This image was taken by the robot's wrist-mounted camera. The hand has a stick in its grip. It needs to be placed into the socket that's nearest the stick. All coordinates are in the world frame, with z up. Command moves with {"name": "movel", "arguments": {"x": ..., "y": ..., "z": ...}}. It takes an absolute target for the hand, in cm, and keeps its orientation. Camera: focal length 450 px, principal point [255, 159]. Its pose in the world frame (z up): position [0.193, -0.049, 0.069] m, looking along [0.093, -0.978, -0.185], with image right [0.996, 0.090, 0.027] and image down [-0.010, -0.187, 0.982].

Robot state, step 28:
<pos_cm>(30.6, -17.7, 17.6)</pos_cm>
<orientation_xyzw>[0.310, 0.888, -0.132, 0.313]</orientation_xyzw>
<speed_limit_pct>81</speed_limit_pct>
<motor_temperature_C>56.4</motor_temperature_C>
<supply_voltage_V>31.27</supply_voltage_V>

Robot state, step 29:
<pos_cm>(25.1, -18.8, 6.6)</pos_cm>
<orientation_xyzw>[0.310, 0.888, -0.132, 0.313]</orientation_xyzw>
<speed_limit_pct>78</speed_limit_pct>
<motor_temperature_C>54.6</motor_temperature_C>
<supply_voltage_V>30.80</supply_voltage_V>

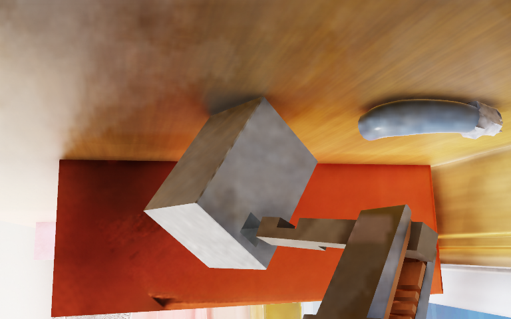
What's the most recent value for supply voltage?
30.80 V
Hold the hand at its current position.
{"name": "movel", "arguments": {"x": 25.1, "y": -18.8, "z": 6.6}}
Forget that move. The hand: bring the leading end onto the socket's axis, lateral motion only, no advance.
{"name": "movel", "arguments": {"x": 25.1, "y": -18.8, "z": 6.5}}
